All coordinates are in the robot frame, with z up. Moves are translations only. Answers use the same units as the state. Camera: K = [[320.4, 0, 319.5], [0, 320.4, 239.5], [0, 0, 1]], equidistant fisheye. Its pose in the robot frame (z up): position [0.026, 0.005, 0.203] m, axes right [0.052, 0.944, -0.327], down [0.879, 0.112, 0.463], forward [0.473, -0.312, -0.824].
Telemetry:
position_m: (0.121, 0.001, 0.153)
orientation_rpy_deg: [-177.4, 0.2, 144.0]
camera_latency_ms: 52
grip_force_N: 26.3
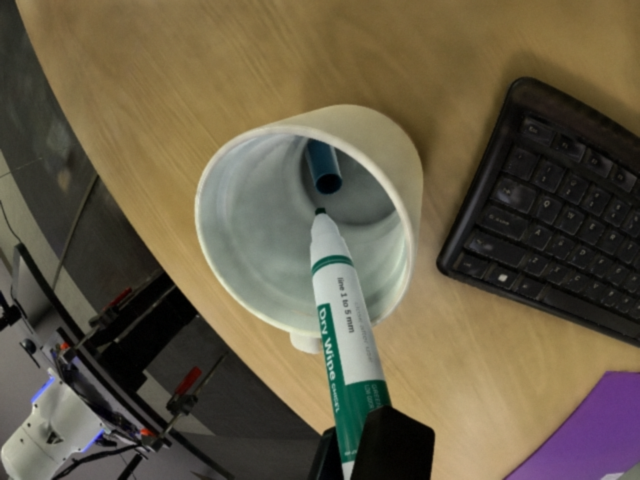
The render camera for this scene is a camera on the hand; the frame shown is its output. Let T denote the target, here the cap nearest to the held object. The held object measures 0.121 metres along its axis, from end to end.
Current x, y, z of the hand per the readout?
(0.121, 0.001, 0.153)
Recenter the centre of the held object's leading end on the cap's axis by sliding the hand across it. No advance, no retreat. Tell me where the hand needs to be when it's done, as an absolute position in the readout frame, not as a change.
(0.117, 0.007, 0.152)
